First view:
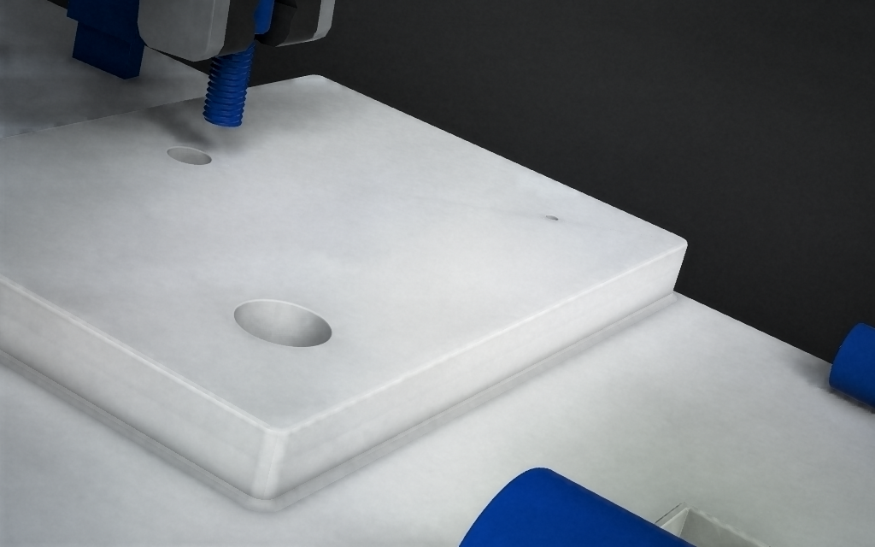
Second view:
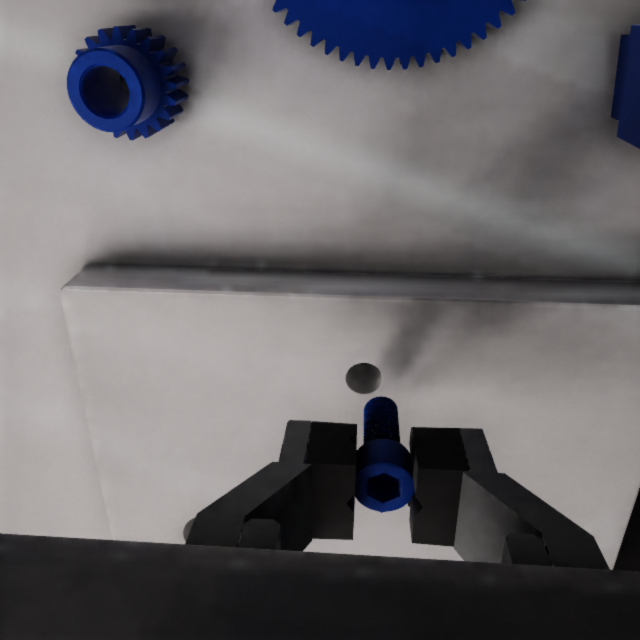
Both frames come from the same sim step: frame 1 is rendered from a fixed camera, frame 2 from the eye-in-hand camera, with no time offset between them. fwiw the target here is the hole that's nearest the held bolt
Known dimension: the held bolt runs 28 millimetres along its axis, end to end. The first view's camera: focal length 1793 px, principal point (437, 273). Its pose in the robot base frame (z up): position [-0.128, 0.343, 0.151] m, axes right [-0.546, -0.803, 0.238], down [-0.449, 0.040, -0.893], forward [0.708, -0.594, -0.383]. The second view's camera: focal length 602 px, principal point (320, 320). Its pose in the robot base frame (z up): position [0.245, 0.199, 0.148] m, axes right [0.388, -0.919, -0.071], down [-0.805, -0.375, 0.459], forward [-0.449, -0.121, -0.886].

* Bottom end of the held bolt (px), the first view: (221, 120)
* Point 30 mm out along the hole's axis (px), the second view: (363, 457)
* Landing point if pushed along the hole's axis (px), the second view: (380, 390)
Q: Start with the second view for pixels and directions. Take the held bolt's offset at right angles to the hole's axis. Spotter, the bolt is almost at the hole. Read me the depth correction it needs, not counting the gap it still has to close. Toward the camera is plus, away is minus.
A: +3.4 mm
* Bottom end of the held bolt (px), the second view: (380, 409)
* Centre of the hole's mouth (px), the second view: (364, 378)
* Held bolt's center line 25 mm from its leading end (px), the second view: (383, 477)
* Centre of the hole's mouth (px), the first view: (189, 155)
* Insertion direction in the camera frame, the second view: [0.07, -0.46, 0.89]
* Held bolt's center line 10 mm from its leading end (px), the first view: (229, 73)
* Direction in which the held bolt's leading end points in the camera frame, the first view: [-0.20, 0.91, 0.36]
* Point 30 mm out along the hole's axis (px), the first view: (217, 16)
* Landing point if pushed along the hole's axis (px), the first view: (214, 157)
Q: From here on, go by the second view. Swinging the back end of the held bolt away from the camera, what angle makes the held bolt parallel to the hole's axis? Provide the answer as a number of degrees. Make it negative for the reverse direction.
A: 2.6
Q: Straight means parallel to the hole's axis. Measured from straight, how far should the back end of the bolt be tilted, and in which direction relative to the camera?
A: 2.6°, away from the camera
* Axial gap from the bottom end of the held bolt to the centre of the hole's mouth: 8.4 mm
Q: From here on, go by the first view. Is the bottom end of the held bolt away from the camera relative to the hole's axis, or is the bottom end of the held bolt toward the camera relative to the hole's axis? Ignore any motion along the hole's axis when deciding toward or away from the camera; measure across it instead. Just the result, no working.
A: Away
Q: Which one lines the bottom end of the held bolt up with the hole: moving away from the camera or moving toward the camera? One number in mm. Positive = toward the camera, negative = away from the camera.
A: 1.5
